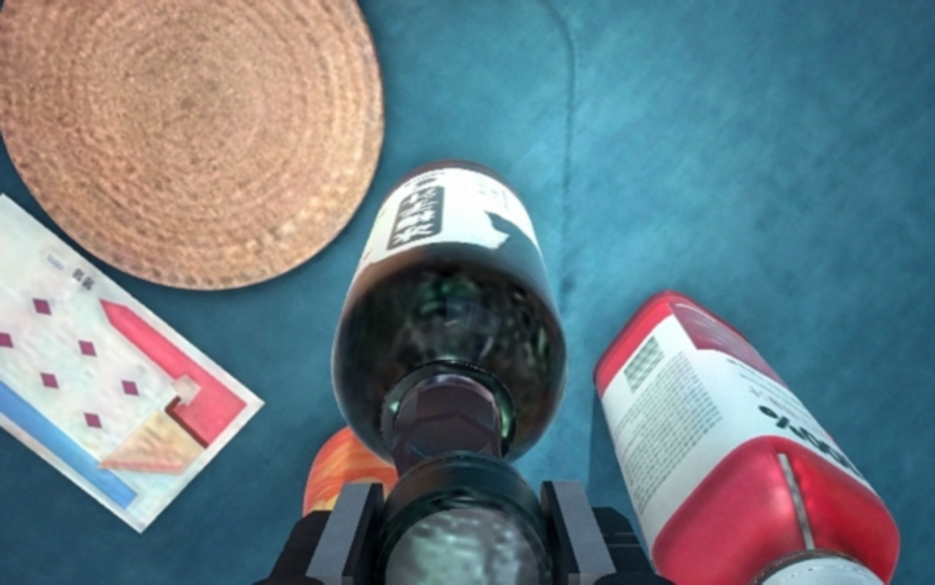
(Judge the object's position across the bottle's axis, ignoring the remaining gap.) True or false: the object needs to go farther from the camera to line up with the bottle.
True

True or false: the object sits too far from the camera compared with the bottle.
False

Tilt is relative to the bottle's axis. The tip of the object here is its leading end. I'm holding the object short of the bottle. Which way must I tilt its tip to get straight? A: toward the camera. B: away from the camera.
A

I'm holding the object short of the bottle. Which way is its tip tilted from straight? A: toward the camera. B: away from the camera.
B

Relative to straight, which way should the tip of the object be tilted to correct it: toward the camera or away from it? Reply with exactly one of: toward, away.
toward

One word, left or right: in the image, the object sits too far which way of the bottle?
right

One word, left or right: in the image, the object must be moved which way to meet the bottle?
left
